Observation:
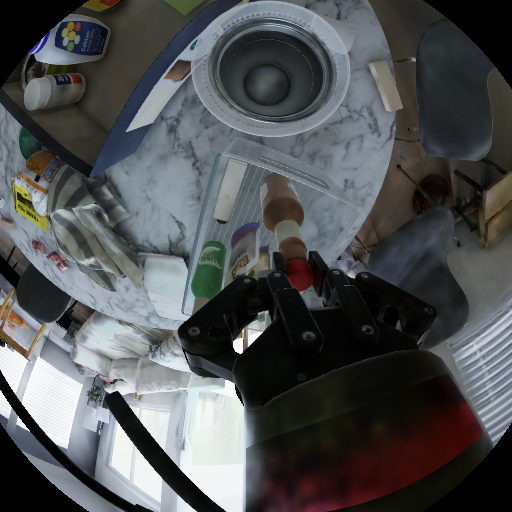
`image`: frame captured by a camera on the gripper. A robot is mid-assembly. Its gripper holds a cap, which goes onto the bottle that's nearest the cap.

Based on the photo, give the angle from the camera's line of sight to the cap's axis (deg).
46°
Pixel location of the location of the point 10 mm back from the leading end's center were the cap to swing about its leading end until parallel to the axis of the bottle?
(297, 280)
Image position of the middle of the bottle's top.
(295, 266)
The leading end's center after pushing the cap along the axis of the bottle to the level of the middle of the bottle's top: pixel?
(294, 265)
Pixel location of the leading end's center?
(295, 271)
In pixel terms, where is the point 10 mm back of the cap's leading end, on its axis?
(297, 280)
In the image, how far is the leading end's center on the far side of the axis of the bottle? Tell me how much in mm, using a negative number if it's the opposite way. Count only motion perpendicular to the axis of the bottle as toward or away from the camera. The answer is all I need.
-2
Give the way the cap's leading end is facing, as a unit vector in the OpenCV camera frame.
[0.00, -0.65, 0.76]
